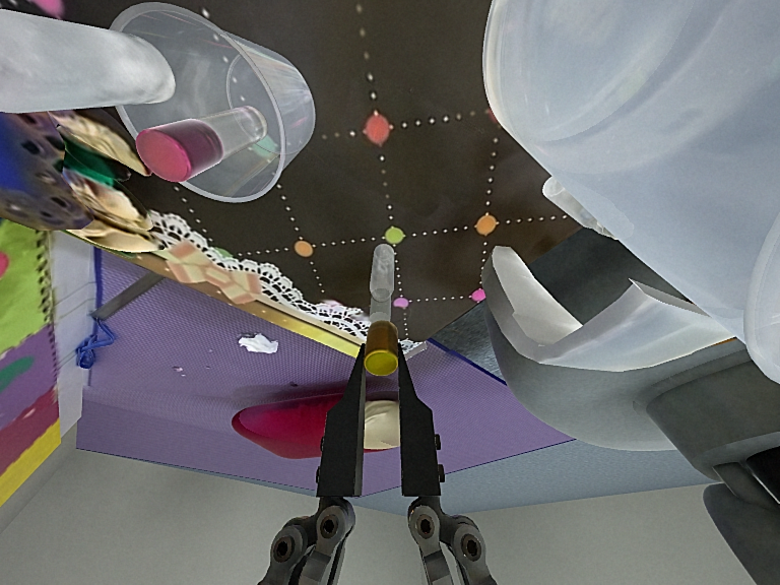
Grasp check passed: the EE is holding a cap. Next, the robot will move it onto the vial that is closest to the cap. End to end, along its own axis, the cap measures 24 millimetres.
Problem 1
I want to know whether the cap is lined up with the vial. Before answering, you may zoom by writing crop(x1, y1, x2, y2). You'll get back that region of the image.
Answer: crop(330, 270, 440, 380)
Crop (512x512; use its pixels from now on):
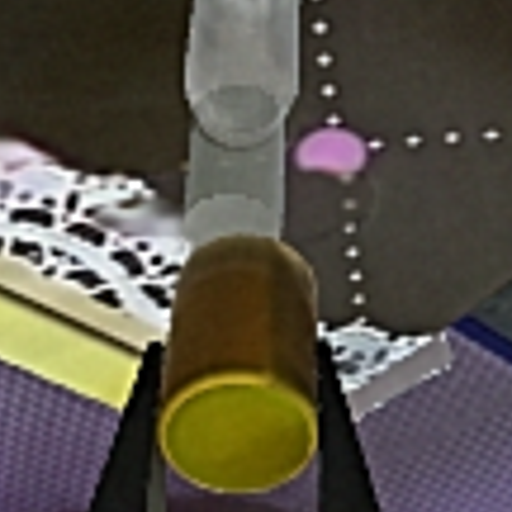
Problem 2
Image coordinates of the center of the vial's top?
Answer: (231, 229)
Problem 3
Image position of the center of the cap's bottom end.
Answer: (245, 291)
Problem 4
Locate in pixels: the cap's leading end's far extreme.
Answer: (242, 346)
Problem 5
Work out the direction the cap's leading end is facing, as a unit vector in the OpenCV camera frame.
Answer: [0.00, -0.49, 0.87]
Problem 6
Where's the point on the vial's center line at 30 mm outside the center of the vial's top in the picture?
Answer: (219, 437)
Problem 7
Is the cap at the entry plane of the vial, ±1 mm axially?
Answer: no
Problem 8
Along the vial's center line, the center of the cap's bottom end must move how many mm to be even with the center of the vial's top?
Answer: 10.3 mm
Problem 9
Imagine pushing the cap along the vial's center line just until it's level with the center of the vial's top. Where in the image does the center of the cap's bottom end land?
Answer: (247, 228)
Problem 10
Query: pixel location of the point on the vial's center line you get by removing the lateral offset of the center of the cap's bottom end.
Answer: (228, 293)
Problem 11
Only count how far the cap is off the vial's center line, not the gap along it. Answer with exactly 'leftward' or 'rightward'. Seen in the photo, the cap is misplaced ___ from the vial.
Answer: rightward
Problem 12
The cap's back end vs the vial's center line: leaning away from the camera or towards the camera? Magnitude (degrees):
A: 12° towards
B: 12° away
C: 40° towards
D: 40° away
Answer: A
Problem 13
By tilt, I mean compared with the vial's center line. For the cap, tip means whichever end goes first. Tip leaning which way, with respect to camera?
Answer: Away from the camera.
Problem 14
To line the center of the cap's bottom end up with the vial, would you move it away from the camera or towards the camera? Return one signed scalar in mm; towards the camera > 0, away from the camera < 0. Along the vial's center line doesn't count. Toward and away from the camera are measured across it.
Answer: -0.4
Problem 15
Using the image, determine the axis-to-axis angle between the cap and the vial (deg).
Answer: 12°
